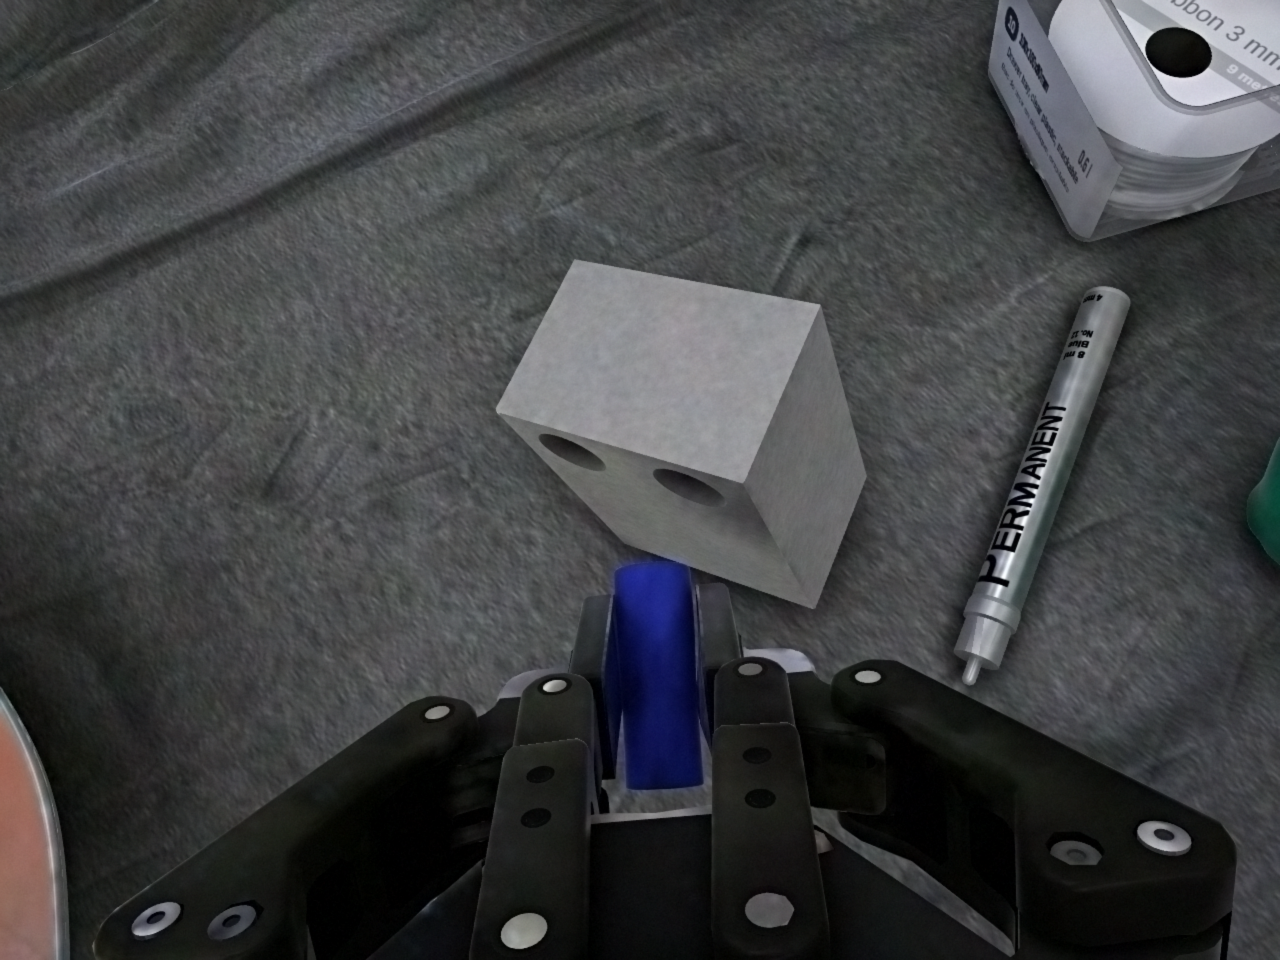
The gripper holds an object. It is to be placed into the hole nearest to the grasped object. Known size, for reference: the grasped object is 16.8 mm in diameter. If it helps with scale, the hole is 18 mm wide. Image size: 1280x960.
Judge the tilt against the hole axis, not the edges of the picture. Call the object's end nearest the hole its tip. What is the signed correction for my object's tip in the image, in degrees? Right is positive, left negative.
27°
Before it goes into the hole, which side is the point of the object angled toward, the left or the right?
It's angled toward the left.
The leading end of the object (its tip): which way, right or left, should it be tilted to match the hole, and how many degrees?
Right, 27°
